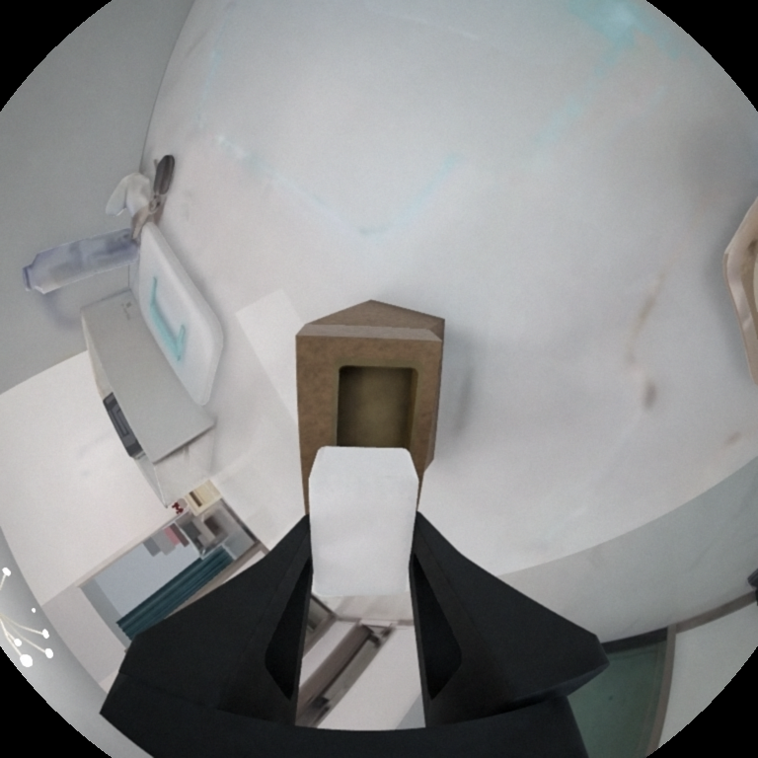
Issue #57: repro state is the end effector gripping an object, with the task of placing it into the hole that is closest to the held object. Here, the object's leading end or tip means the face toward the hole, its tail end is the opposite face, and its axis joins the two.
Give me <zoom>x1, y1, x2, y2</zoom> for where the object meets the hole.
<zoom>210, 290, 510, 590</zoom>
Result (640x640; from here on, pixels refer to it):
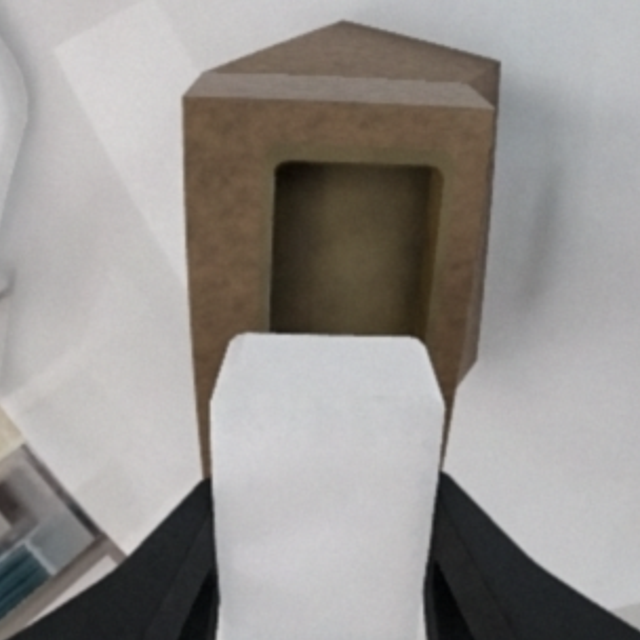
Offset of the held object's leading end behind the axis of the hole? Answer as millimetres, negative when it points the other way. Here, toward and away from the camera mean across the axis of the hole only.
16
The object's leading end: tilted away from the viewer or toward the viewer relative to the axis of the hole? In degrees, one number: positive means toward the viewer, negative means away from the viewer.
-9
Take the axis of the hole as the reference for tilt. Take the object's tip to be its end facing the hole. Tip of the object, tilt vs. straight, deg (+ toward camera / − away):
-9°
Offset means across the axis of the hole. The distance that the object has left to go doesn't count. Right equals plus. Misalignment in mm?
-8 mm
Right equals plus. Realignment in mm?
8 mm
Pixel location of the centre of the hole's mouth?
(349, 286)
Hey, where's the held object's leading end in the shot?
(320, 467)
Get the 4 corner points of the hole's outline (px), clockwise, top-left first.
(266, 159), (445, 165), (419, 389), (266, 388)
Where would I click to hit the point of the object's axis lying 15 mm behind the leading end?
(320, 517)
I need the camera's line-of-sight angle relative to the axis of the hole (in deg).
28
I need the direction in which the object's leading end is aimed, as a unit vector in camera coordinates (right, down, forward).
[-0.05, -0.18, 0.98]
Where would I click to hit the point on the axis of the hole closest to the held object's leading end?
(362, 393)
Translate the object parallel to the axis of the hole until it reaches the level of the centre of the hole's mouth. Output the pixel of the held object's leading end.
(316, 352)
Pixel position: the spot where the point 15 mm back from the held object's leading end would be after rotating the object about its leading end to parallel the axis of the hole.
(323, 527)
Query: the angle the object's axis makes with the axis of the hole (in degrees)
9
